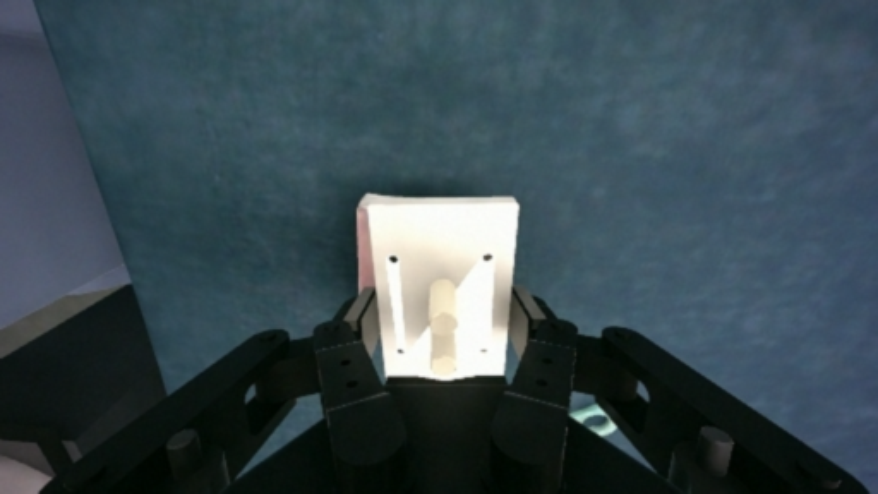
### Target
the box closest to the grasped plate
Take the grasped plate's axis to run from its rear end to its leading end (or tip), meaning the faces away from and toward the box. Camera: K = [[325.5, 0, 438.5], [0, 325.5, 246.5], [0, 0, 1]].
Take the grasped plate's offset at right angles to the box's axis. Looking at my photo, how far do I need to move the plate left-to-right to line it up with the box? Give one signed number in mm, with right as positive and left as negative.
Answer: -17.4 mm
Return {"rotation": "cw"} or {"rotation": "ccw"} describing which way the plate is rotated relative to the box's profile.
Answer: {"rotation": "ccw"}
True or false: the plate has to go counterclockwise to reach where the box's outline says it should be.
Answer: False.
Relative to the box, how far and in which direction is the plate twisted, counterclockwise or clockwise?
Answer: It's twisted 6° counterclockwise.
